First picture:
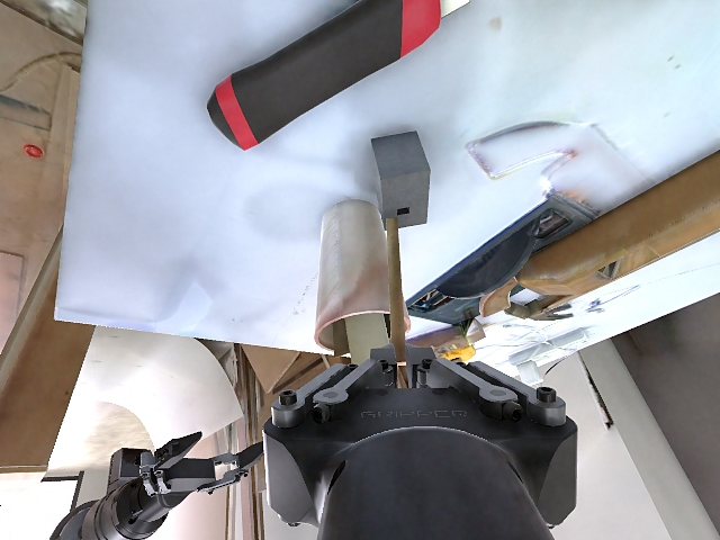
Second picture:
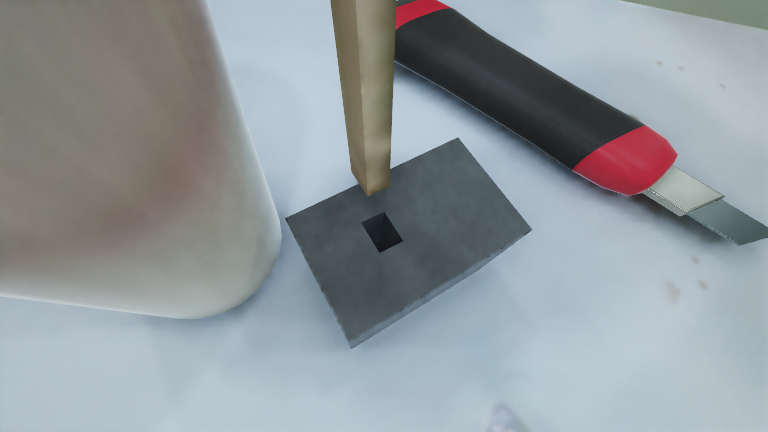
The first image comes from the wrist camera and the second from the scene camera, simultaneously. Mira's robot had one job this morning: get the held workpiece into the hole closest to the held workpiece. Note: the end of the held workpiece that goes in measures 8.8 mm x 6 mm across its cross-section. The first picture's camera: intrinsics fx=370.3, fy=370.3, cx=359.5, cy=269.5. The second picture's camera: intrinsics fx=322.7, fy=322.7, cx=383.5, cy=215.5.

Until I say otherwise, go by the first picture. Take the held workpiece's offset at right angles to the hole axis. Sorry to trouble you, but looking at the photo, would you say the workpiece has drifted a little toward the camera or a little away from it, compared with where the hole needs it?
toward
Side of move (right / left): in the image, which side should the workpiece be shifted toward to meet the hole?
Right
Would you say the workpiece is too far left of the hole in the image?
Yes
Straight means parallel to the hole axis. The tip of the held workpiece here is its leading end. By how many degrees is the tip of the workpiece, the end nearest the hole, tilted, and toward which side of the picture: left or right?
8° to the right
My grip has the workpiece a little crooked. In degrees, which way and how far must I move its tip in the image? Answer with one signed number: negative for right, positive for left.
8°
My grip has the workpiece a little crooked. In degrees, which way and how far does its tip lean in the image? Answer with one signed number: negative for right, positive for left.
-8°
